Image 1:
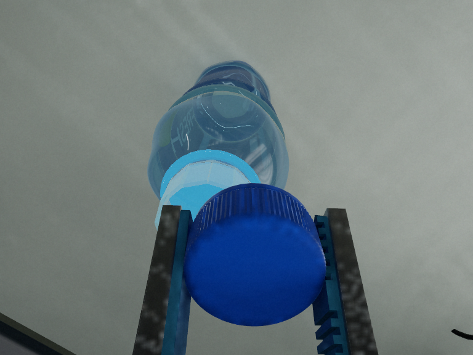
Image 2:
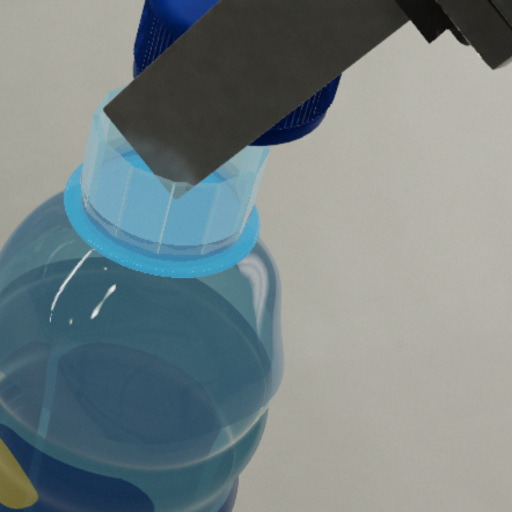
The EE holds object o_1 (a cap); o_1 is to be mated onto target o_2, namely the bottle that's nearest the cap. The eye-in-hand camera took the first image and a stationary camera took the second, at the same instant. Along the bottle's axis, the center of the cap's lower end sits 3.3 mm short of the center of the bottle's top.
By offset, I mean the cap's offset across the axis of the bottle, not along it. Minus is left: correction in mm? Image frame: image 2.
-7.1 mm
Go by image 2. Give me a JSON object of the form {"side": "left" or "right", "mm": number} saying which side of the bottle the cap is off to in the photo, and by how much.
{"side": "right", "mm": 7.1}
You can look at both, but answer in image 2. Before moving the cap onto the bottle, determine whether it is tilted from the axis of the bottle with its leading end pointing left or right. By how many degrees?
0°
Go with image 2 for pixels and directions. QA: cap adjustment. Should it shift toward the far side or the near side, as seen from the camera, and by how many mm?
Near side, 14.4 mm
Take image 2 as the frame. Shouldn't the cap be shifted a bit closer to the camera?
Yes
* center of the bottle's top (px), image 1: (206,226)
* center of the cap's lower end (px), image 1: (252,235)
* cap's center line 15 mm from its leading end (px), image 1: (253,265)
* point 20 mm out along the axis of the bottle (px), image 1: (198,265)
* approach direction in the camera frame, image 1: [0.03, -0.43, 0.90]
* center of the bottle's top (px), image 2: (181,131)
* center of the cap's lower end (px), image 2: (229,87)
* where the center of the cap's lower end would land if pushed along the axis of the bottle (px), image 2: (225,100)
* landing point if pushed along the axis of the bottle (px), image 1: (252,229)
